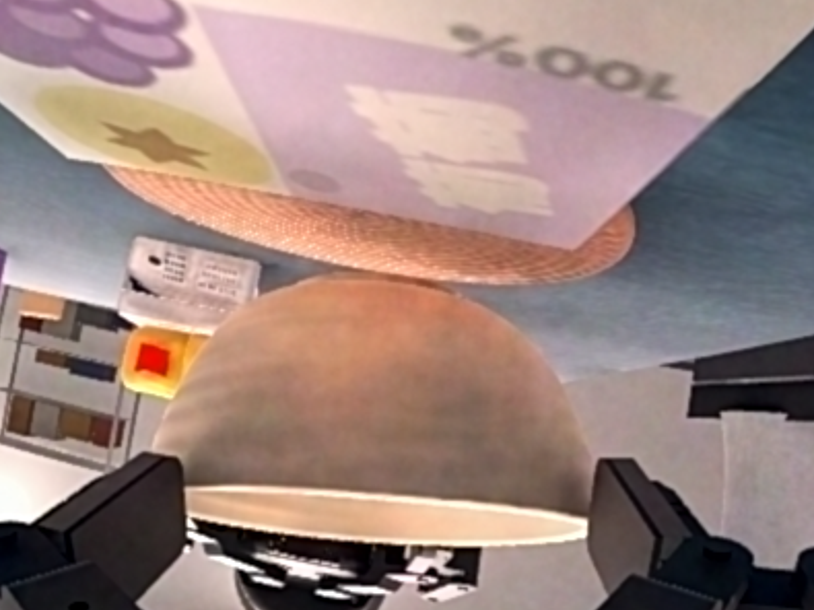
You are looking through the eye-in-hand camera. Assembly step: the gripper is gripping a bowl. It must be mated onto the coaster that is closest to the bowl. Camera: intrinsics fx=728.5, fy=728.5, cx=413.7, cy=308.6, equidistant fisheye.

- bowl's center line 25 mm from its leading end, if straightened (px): (362, 403)
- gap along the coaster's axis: 0.0258 m
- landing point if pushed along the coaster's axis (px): (397, 221)
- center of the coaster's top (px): (351, 215)
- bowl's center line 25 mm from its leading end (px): (371, 400)
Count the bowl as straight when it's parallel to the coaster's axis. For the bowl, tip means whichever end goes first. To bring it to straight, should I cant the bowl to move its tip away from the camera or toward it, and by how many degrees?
Tip toward the camera, 15°
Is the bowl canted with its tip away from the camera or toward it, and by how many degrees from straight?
Tip away from the camera, 15°
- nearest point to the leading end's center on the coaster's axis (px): (333, 304)
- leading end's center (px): (379, 312)
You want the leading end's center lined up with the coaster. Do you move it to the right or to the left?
left
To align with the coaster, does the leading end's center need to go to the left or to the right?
left
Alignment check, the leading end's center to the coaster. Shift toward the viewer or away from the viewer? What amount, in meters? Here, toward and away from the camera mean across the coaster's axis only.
Unclear from this view: somewhere between 0.0050 m toward and 0.0050 m away. A closer look or another angle would help.
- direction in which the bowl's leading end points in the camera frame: [0.07, -0.92, 0.39]
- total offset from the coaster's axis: 0.0132 m
